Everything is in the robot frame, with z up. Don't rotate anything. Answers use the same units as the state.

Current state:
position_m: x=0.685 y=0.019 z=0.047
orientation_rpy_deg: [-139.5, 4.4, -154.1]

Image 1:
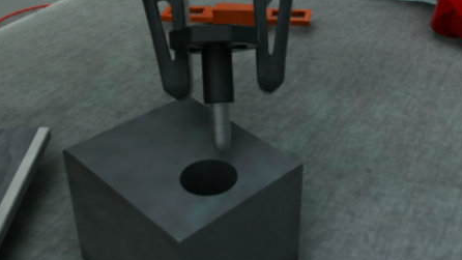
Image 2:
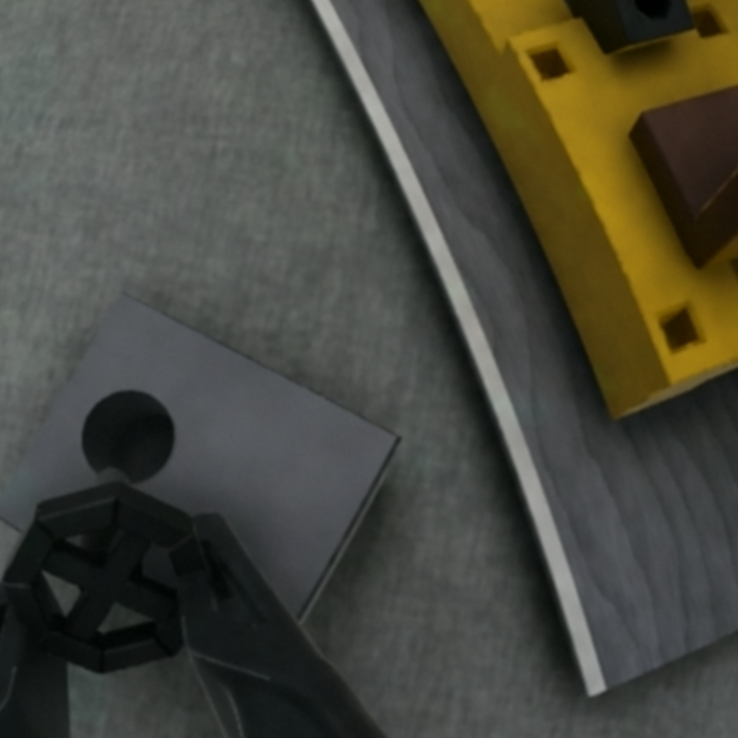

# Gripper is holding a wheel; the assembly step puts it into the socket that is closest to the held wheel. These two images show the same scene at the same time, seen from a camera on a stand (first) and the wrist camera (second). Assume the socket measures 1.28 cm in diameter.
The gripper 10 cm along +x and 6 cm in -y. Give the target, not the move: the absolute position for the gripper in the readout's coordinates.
x=0.785 y=-0.041 z=0.047
